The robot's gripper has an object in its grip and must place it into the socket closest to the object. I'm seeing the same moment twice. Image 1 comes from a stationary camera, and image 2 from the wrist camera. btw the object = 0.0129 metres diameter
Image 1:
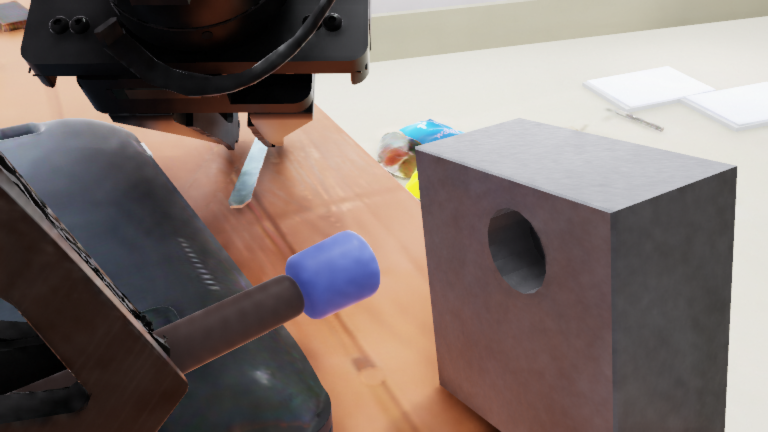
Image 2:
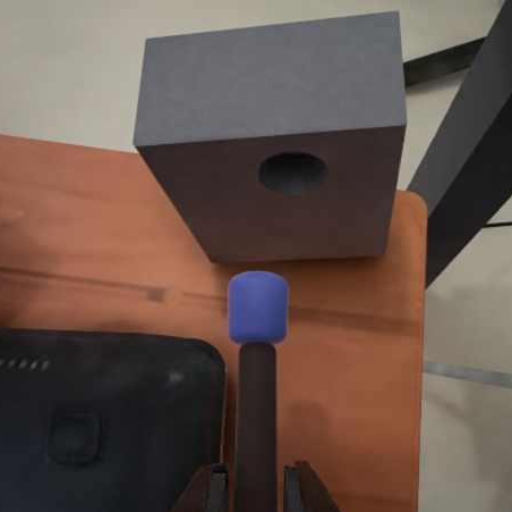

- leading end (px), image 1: (367, 258)
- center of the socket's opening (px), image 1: (515, 251)
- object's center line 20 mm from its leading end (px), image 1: (270, 304)
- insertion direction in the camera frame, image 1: [0.86, -0.27, 0.44]
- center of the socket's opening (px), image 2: (293, 174)
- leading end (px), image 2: (258, 276)
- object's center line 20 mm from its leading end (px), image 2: (257, 368)
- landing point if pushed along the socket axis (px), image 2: (262, 162)
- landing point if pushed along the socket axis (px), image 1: (492, 215)
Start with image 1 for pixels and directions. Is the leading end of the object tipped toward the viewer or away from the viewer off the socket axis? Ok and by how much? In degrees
4° toward
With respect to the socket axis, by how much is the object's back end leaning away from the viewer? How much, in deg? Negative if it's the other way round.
4
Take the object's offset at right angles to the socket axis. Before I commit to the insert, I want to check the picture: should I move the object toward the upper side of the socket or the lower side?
Move it toward the lower side in the picture.
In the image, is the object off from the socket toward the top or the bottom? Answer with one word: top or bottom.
top
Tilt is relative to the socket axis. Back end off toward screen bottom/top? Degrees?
Toward screen bottom, 6°
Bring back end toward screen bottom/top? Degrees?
Toward screen top, 6°
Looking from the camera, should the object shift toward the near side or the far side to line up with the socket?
Near side
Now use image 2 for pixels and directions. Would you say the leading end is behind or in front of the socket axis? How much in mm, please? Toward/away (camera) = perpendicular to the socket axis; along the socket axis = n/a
5 mm in front
